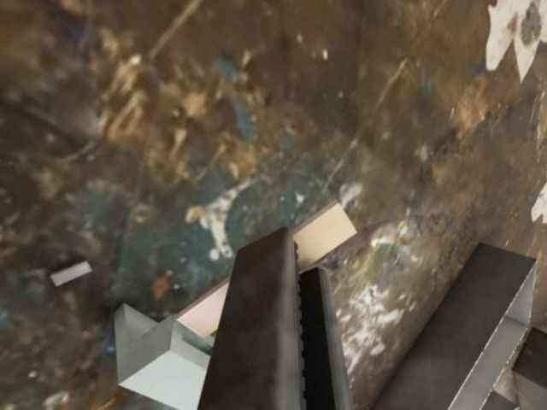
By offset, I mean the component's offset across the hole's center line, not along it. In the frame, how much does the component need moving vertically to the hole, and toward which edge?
7.1 mm, toward the bottom edge

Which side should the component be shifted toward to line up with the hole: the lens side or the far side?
the far side
